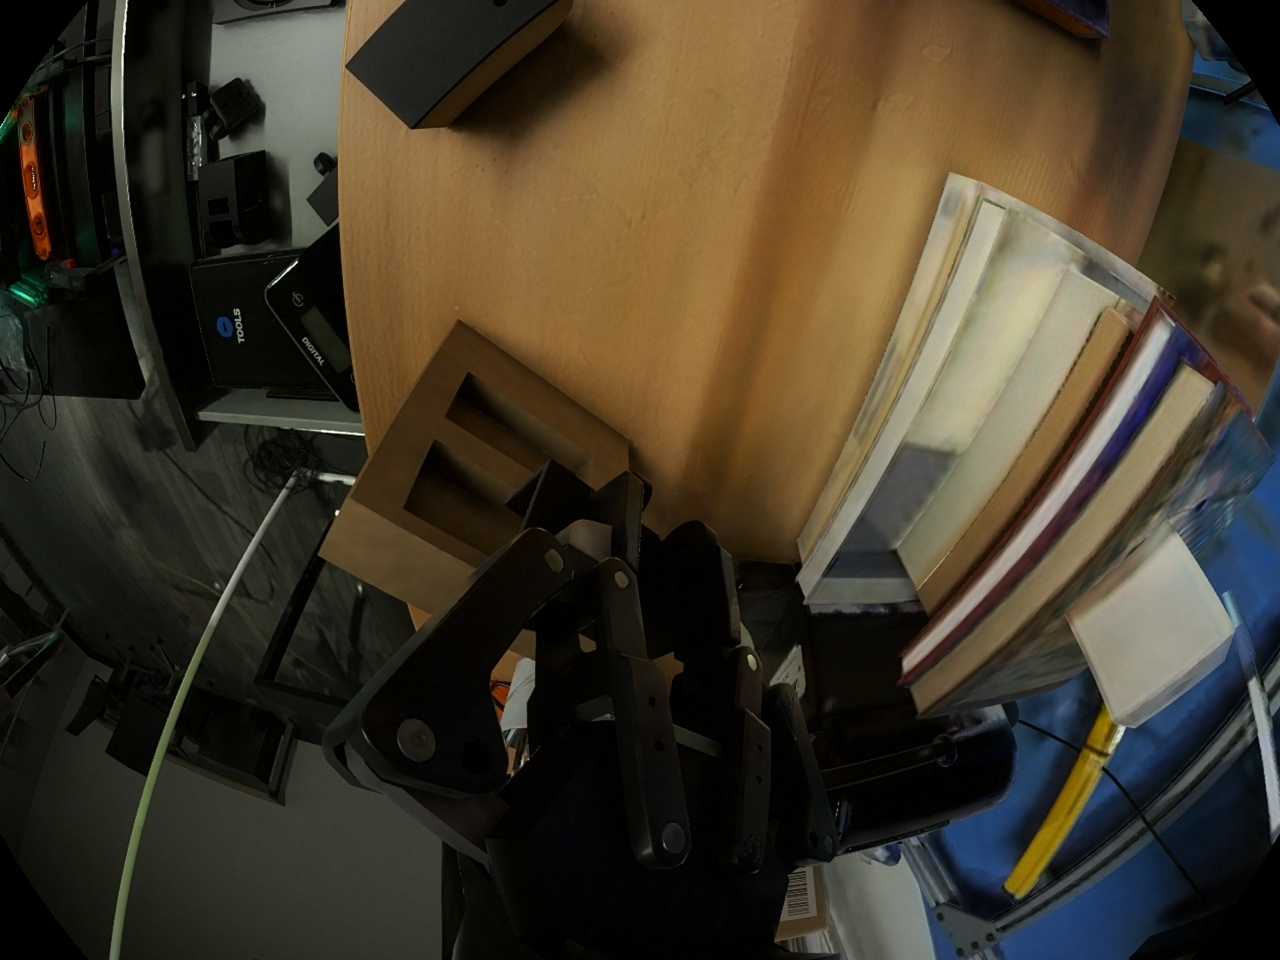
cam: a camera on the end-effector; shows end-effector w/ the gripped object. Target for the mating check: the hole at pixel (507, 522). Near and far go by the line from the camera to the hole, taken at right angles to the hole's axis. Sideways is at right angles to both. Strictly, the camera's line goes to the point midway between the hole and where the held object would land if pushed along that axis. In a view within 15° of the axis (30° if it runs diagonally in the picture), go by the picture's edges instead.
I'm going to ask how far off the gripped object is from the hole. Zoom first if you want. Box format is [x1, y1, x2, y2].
[230, 270, 760, 800]
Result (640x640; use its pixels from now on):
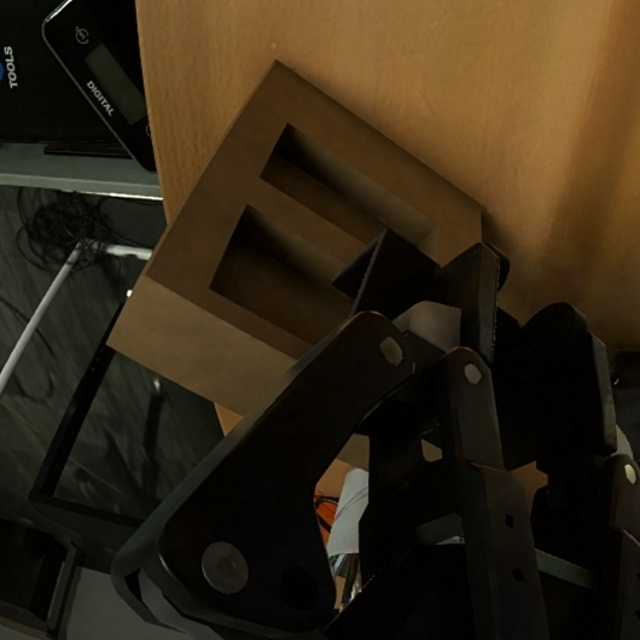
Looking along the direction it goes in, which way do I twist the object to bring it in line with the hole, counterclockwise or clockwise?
Twist it 4.9° counterclockwise.
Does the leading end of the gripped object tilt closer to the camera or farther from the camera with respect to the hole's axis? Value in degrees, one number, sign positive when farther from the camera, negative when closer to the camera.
6.5
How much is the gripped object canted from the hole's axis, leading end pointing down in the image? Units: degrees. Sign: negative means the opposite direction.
-3.1
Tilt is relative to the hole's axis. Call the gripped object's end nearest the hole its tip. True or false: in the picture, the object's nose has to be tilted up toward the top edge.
False
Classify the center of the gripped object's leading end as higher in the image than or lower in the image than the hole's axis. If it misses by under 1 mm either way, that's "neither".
Lower
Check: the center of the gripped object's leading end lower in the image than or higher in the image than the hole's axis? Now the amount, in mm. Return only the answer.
Lower, 35.0 mm
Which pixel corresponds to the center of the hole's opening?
(335, 305)
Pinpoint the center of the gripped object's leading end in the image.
(414, 382)
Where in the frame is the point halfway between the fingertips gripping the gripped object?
(517, 310)
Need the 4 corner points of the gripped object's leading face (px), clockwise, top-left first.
(332, 276), (507, 390), (496, 479), (295, 368)
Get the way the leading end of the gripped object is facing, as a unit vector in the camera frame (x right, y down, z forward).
[-0.67, 0.49, 0.56]
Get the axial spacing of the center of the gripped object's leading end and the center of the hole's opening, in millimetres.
4.5 mm
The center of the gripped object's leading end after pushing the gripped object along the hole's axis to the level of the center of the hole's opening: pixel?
(406, 388)
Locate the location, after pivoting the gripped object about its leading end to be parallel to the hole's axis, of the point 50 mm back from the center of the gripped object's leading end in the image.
(527, 297)
